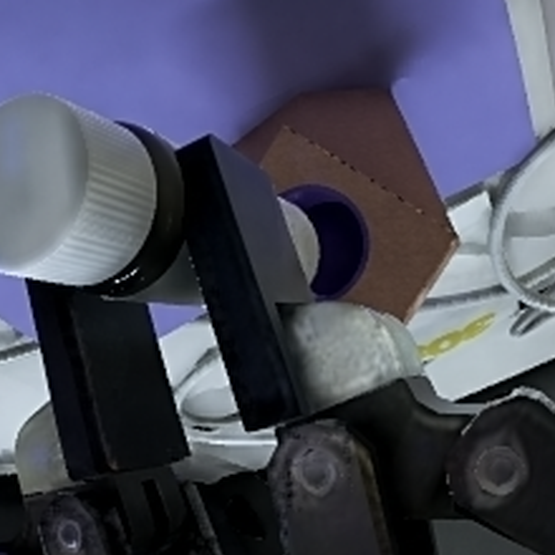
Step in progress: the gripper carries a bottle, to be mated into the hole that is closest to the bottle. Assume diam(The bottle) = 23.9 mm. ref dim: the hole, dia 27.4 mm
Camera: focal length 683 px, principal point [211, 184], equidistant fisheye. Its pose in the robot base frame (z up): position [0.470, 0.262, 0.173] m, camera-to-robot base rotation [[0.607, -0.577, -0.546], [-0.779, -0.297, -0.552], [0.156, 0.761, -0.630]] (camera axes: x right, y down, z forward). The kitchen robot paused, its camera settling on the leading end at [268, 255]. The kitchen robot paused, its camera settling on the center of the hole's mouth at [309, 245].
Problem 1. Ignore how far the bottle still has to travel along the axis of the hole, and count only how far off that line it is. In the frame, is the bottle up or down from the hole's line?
It's down from the line in the frame.
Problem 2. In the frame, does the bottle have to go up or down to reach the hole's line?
It has to go up in the frame.
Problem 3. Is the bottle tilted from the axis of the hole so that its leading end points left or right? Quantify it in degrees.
Right, 5°
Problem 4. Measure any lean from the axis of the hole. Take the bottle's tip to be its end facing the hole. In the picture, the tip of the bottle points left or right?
right
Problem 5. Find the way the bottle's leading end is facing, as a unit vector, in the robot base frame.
[-0.33, -0.88, -0.33]
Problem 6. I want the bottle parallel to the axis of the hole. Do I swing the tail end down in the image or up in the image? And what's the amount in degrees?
Down, 5°
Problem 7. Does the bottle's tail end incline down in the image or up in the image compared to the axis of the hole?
Up
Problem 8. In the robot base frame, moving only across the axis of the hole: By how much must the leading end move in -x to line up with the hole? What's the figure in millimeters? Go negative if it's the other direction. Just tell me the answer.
-3.3
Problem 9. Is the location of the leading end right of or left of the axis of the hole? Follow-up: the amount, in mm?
Left, 2.1 mm
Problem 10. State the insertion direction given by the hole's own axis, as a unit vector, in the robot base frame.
[-0.36, -0.83, -0.43]
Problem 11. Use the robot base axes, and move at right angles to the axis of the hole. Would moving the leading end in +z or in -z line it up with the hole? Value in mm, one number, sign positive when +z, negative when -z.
-2.1
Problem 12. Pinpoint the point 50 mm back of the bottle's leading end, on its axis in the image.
[143, 218]
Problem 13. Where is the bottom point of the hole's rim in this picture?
[309, 300]
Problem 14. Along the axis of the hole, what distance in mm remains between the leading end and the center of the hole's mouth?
Hard to tell when looking along the axis: probably 22 to 40 mm. A look from the side would settle it.
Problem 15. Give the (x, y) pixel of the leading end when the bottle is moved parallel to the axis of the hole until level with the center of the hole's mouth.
[301, 258]
